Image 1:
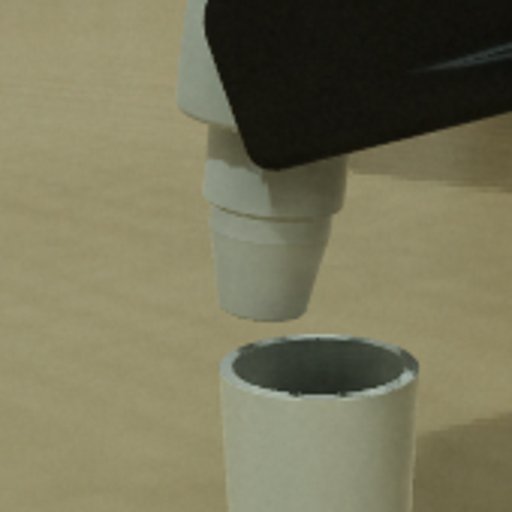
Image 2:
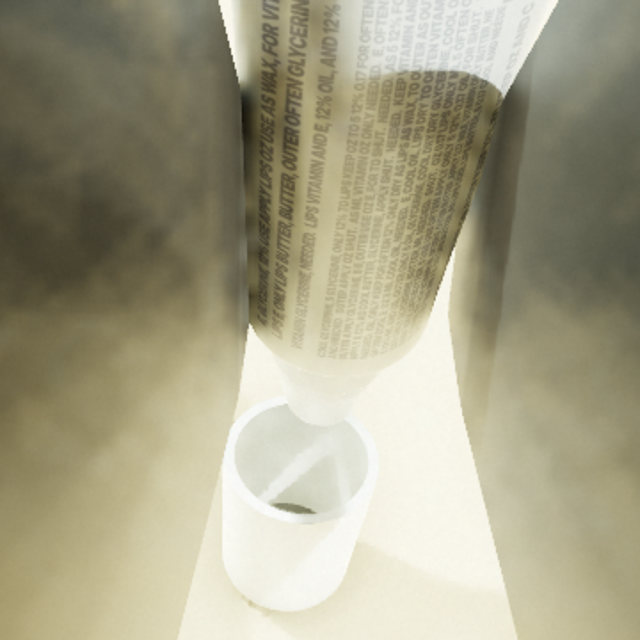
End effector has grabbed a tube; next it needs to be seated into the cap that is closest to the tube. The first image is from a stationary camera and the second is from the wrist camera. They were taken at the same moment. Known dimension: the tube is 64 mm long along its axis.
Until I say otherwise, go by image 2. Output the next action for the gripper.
Swing the tube's back end 7° away from the camera, pivoting on its bottom. Move the tube 5 mm toward the camera. Then push it straight in.
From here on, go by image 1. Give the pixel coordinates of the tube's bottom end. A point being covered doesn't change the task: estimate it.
[261, 312]
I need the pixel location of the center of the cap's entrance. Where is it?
[318, 365]
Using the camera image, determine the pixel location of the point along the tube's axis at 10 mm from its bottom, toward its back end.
[274, 186]
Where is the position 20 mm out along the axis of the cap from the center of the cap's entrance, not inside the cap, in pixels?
[317, 104]
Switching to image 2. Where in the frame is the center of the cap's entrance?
[301, 456]
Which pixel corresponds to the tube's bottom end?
[320, 397]
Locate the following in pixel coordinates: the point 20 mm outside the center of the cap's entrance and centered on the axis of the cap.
[327, 317]
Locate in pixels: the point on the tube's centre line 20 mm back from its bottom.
[343, 269]
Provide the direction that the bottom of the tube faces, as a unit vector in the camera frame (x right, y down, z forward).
[-0.06, 0.53, 0.85]
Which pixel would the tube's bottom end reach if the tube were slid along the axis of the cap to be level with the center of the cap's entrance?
[316, 421]
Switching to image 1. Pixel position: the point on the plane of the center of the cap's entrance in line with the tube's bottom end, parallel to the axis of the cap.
[261, 358]
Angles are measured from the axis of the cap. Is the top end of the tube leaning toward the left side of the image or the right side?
Right side
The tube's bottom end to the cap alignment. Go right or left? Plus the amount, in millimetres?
4 mm right
